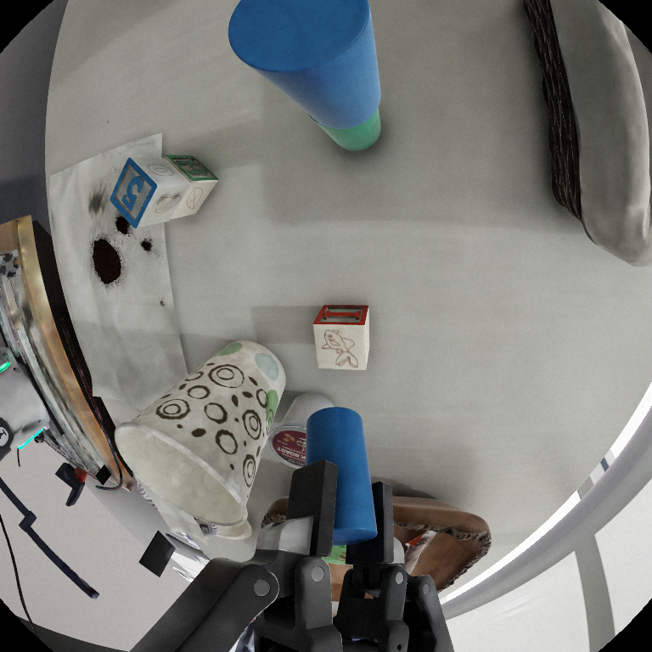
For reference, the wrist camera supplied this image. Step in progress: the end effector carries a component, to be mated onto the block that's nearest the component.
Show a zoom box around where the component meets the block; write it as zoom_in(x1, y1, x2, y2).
zoom_in(150, 220, 490, 560)
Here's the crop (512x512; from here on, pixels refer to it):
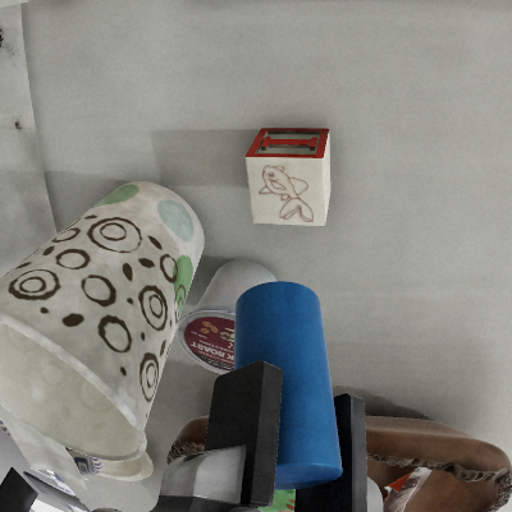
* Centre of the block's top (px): (285, 192)
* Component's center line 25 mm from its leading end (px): (281, 370)
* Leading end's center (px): (277, 307)
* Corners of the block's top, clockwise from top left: (244, 156), (323, 157), (325, 226), (251, 223)
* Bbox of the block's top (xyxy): [244, 156, 325, 226]
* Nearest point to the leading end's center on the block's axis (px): (265, 254)
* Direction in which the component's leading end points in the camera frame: [-0.02, -0.56, 0.83]
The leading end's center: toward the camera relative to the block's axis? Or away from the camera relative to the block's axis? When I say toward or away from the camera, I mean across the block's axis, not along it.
Away
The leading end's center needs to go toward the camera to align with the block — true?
Yes
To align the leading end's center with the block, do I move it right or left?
Left
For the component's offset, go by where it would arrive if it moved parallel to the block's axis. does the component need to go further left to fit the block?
yes
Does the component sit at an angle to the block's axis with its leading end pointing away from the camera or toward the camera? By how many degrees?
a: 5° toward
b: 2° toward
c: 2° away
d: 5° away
a
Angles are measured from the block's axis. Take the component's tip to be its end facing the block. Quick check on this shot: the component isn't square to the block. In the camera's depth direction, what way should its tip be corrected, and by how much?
Away from the camera, 5°
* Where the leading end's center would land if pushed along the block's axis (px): (294, 241)
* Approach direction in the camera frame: [0.20, -0.43, 0.88]
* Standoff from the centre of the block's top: 38.8 mm
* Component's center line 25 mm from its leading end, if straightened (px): (262, 363)
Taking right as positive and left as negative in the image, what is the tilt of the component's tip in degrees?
-14°
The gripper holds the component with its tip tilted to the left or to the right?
The tip is tilted to the left.
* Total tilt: 15°
